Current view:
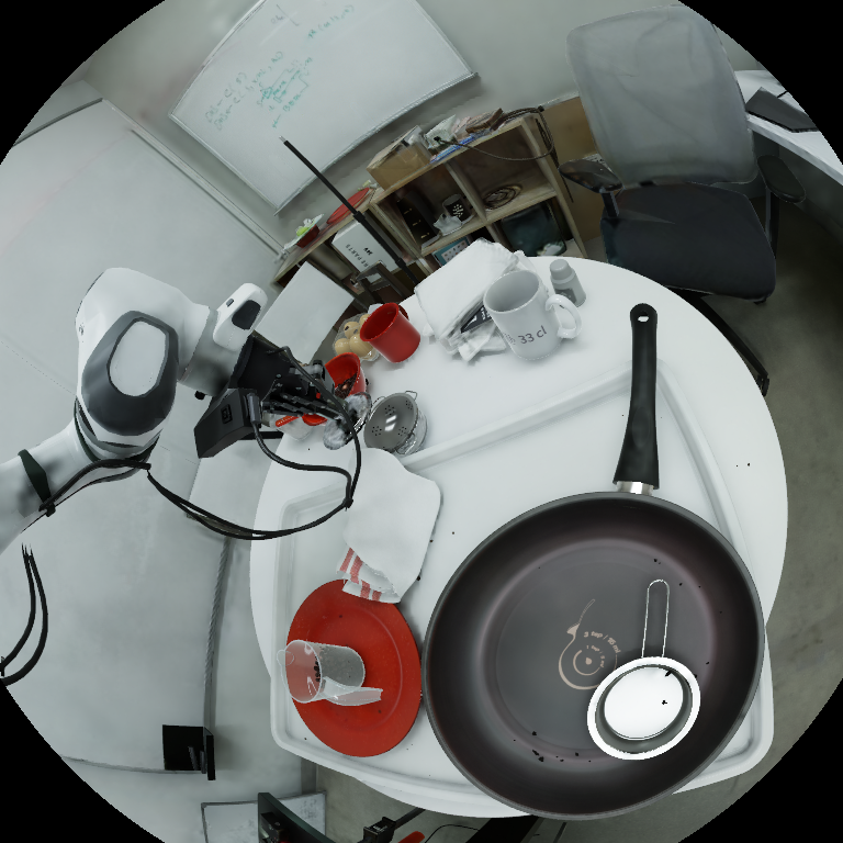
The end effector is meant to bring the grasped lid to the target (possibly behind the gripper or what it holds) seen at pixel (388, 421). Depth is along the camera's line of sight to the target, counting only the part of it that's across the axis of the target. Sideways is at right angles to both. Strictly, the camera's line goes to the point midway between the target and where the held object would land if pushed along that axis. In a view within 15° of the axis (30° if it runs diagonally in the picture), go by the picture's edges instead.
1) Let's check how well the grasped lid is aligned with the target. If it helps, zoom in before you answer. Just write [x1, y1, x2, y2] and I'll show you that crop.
[280, 360, 450, 530]
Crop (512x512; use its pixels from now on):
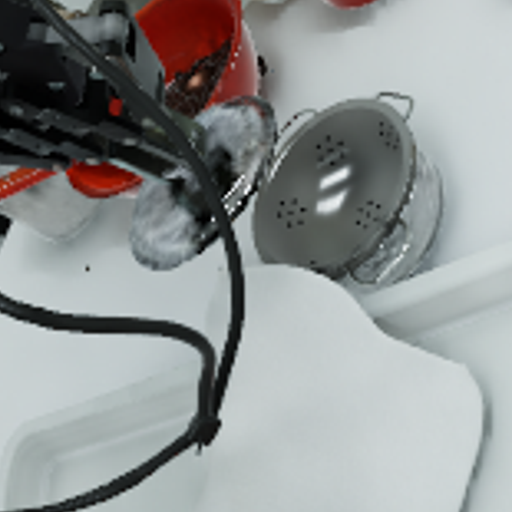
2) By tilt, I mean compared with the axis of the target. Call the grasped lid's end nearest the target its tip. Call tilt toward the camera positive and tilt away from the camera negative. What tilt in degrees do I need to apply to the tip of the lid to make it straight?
-6°
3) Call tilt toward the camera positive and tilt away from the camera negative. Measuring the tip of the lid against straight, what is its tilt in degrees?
+6°
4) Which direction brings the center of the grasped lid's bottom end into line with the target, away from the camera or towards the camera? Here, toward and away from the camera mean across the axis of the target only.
Towards
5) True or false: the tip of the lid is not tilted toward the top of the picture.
True
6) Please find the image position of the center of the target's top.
[327, 185]
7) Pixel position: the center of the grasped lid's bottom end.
[201, 181]
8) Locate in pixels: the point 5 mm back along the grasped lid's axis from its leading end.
[193, 175]
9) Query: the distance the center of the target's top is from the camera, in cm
50.2 cm
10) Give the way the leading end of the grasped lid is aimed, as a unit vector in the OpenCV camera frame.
[0.59, 0.54, 0.61]
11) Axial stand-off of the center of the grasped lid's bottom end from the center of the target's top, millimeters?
53.1 mm
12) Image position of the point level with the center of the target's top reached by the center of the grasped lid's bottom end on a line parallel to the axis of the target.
[275, 230]
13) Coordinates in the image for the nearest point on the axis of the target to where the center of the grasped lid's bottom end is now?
[254, 131]
